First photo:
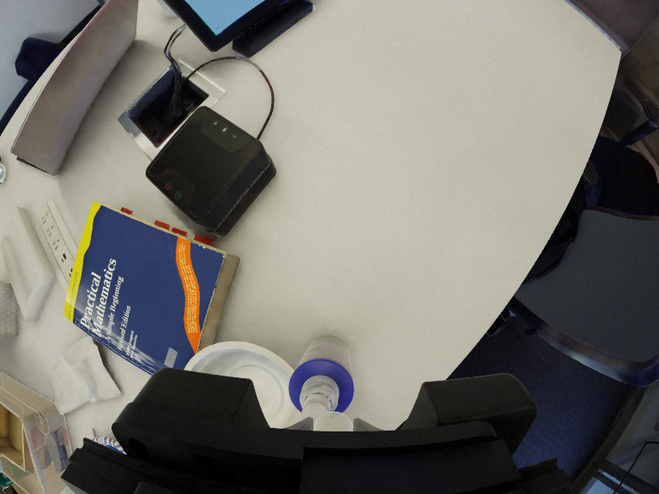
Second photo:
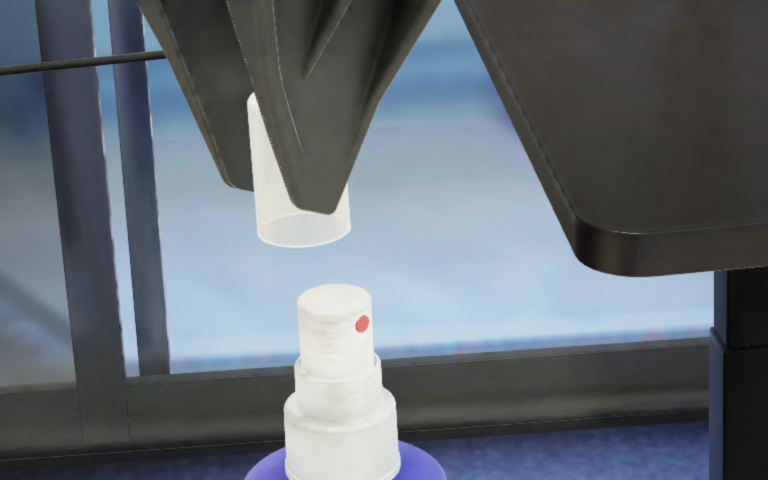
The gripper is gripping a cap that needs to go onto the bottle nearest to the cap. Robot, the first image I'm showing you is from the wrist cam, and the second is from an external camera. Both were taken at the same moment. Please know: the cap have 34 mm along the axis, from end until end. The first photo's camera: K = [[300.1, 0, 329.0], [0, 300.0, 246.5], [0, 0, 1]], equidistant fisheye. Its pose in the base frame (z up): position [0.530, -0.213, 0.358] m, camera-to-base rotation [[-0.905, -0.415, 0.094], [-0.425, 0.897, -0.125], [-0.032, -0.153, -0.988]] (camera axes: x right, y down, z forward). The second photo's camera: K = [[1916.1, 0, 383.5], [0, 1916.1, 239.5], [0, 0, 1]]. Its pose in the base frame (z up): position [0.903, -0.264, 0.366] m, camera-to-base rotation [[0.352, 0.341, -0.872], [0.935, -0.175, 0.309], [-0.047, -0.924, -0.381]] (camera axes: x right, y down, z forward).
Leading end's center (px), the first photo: [333, 428]
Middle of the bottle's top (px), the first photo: [315, 415]
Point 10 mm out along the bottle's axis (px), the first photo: [314, 422]
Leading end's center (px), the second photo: [304, 229]
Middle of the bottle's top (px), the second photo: [334, 297]
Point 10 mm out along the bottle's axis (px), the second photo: [331, 258]
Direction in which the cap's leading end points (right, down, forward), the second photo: [0.06, 0.92, 0.38]
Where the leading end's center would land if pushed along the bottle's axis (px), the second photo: [307, 282]
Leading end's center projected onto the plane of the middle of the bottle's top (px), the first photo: [333, 419]

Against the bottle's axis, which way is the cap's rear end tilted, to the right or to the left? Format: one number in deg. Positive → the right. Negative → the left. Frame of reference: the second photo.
-1

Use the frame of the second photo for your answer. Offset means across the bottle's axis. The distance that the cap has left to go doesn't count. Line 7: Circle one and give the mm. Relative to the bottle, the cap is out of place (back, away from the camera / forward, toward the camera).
Back, away from the camera, 9.7 mm

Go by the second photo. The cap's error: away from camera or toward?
Away from the camera.
